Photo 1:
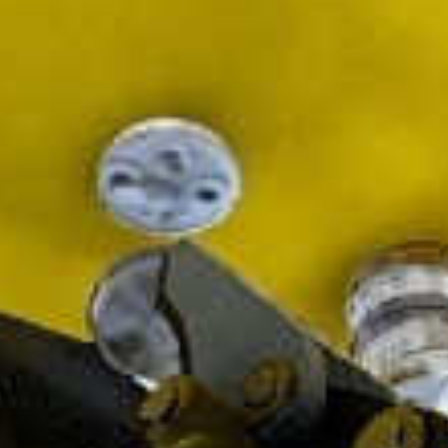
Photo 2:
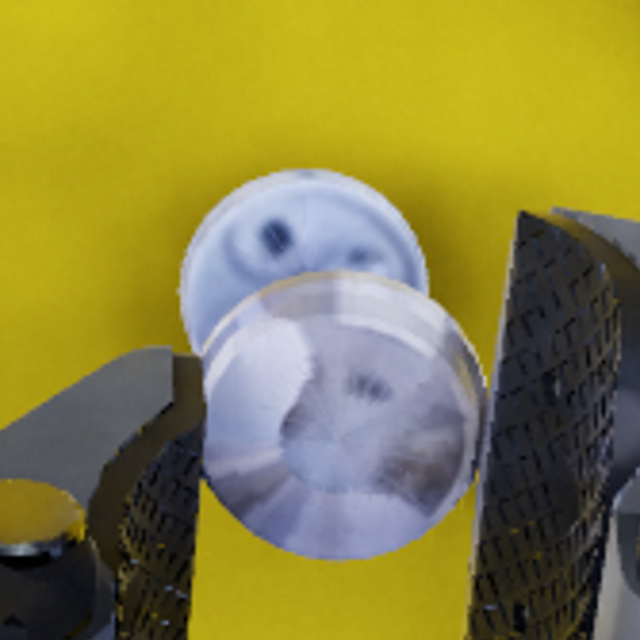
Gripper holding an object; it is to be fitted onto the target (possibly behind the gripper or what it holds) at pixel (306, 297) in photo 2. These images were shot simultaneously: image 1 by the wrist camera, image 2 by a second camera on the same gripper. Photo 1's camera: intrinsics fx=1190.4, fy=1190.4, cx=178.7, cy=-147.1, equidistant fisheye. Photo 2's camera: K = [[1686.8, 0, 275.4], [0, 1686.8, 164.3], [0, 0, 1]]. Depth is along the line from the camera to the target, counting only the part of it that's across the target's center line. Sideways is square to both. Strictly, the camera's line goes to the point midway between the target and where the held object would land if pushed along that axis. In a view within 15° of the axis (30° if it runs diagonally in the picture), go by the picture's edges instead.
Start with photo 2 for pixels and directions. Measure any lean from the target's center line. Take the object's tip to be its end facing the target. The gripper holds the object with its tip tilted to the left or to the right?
The tip is tilted to the right.
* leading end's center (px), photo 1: [167, 305]
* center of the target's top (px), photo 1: [168, 189]
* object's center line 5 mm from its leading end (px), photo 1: [167, 325]
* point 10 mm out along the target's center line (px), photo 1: [167, 228]
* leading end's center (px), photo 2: [337, 405]
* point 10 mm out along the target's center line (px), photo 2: [320, 327]
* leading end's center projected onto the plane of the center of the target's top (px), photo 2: [294, 306]
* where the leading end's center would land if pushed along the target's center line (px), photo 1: [168, 183]
